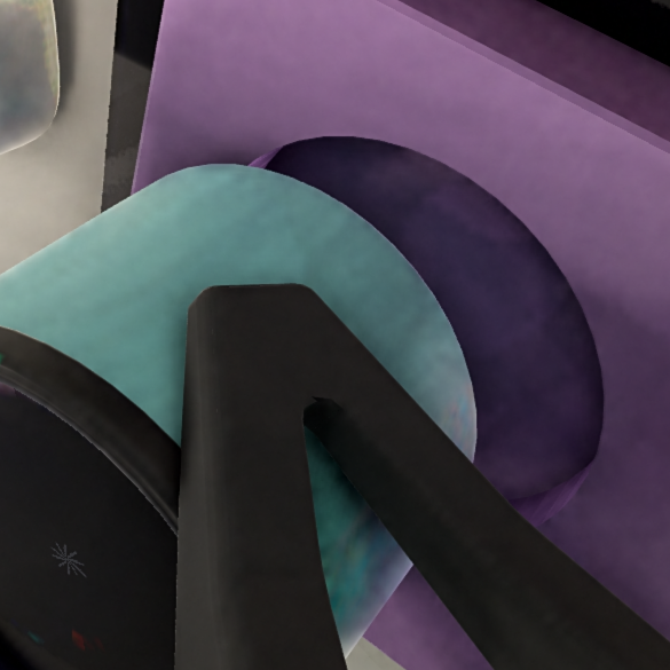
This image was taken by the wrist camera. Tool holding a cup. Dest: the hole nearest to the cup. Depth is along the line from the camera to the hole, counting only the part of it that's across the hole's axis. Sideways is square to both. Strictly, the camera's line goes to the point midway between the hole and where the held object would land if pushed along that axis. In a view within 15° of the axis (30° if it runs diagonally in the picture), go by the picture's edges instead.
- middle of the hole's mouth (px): (379, 353)
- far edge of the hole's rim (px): (270, 447)
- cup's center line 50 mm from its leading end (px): (34, 590)
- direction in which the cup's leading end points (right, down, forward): [0.52, -0.43, 0.73]
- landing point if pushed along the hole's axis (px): (305, 341)
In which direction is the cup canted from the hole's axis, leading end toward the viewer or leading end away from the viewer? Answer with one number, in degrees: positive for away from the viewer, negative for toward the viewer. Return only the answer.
+1
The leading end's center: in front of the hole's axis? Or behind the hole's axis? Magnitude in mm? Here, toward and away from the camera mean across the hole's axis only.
behind, 9.5 mm
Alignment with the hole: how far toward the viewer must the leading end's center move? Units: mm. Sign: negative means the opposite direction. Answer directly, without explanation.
+9.5
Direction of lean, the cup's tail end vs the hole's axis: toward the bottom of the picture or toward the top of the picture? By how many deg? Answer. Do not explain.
down, 1 degree
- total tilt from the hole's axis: 1 degree
